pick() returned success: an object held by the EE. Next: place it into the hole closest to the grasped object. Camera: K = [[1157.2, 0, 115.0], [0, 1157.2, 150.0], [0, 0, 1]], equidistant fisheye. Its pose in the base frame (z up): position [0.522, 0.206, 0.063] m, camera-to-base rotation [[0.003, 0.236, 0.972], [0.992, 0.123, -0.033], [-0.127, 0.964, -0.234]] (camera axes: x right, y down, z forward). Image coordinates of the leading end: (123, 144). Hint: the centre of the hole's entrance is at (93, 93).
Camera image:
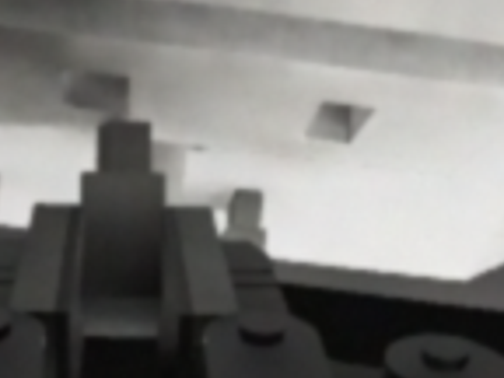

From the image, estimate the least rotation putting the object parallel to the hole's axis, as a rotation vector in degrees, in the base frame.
[6, 10, 0]
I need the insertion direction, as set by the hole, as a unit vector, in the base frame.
[0.00, 0.00, -1.00]
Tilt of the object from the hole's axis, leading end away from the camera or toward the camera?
away
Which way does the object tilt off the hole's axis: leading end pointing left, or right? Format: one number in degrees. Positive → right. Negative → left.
-5.9
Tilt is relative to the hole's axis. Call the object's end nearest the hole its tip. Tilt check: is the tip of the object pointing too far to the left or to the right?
left
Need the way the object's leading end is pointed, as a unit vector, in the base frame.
[0.17, -0.11, -0.98]
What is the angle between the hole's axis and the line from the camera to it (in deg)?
73.8
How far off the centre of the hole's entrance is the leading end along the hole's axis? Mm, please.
7.3 mm
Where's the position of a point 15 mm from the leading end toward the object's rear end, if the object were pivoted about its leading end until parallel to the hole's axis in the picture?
(110, 243)
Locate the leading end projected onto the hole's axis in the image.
(87, 139)
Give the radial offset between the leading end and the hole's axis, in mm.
5.4
